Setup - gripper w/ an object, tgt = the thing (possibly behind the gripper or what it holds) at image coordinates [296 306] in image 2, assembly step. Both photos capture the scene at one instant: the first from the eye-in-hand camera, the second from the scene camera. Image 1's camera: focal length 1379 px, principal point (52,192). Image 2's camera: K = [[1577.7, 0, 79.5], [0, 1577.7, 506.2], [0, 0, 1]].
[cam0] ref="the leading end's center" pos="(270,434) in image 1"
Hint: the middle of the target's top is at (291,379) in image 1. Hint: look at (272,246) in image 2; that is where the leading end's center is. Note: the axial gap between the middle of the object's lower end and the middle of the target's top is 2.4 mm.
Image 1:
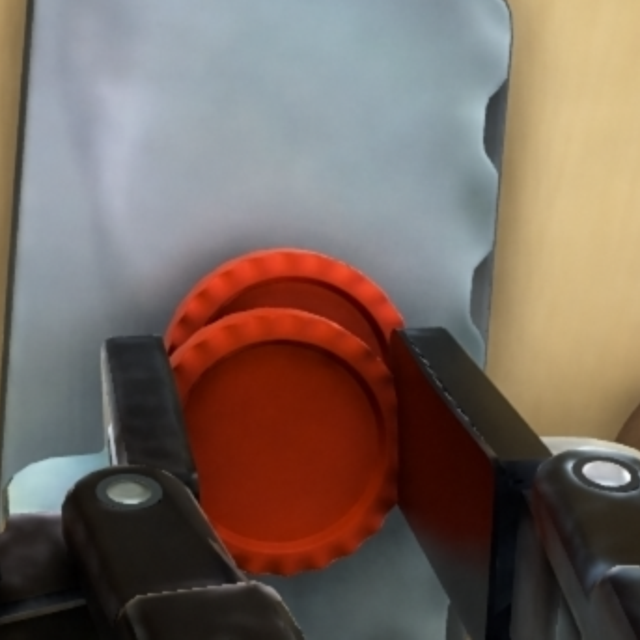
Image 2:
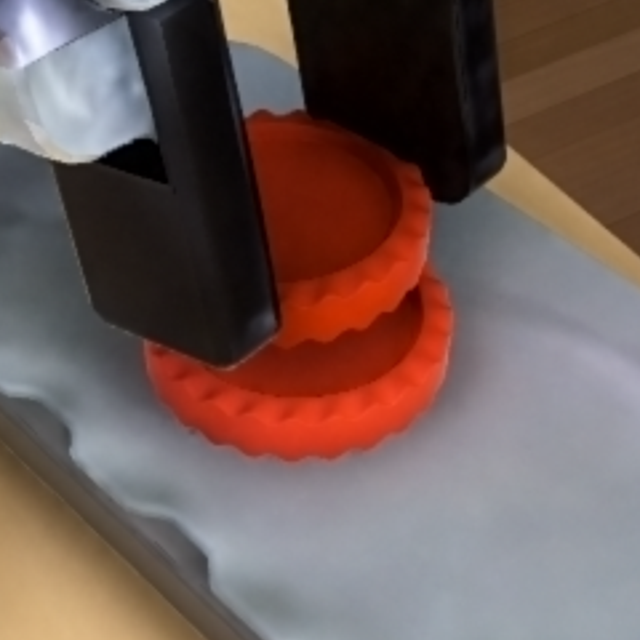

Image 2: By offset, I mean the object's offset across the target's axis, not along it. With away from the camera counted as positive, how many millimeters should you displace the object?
-7 mm

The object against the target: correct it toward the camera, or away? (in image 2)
toward the camera

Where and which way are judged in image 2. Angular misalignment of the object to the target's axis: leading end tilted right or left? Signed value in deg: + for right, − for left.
1
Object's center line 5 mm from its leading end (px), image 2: (273,209)

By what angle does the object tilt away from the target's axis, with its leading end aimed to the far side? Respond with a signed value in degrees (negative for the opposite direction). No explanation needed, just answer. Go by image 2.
-1
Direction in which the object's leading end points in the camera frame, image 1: [-0.02, -0.06, 1.00]
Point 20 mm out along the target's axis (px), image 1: (326,410)

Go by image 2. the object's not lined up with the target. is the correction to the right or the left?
to the right

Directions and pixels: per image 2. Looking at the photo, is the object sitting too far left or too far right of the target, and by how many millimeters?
Too far left, 3 mm
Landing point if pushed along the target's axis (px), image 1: (266,430)
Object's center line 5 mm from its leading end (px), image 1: (277,444)
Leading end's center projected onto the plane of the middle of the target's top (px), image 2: (272,263)
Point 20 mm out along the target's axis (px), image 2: (303,150)
